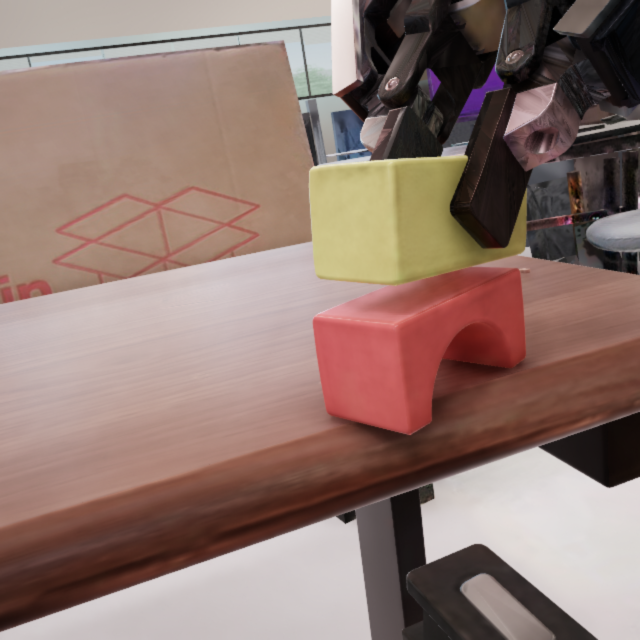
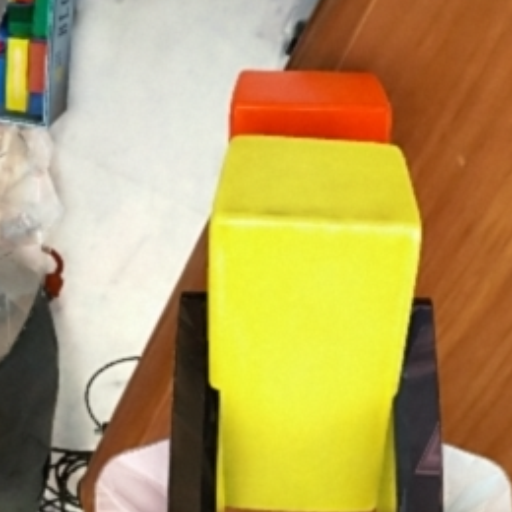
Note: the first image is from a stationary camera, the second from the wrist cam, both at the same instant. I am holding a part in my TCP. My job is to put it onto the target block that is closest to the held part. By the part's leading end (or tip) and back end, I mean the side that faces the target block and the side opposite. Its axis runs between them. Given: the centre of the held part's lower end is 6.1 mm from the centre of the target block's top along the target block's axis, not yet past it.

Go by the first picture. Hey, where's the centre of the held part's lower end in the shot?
(425, 265)
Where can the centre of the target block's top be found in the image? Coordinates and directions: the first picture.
(421, 289)
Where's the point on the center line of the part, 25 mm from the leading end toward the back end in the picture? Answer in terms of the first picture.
(422, 174)
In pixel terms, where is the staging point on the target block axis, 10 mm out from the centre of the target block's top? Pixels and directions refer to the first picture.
(417, 254)
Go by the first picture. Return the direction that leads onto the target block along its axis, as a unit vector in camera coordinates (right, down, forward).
[0.15, 0.96, 0.26]
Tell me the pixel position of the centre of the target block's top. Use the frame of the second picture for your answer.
(305, 257)
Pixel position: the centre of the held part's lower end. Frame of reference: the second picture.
(305, 286)
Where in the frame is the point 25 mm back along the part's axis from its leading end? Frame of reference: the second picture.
(305, 373)
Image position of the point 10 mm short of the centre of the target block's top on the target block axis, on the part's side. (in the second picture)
(306, 282)
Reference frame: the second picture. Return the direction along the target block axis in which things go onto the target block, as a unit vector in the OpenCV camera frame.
[-0.07, -0.23, 0.97]
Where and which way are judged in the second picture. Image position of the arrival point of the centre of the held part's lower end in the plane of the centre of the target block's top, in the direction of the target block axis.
(304, 271)
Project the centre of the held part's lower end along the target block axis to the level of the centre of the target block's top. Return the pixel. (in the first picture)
(428, 286)
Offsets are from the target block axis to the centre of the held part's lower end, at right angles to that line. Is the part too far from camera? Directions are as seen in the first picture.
Yes
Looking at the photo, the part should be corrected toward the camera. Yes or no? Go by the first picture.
Yes
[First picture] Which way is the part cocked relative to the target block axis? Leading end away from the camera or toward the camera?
Toward
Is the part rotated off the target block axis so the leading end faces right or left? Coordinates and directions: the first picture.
Left
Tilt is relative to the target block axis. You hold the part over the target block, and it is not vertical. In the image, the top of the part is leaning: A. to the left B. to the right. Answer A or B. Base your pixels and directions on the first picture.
B
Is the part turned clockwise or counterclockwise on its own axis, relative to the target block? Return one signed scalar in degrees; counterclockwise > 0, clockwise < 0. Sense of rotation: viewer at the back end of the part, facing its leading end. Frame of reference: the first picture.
-2
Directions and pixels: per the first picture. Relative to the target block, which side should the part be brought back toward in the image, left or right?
Left
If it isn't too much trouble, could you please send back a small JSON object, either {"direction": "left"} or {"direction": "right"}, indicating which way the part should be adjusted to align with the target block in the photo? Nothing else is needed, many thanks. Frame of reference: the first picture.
{"direction": "left"}
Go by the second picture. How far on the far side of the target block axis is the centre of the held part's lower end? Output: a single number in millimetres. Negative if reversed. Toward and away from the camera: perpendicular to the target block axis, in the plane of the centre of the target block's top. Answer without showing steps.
3.1
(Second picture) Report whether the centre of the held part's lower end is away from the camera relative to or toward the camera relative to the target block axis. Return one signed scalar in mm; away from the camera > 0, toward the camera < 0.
3.1
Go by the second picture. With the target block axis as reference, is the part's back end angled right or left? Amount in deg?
Left, 1°
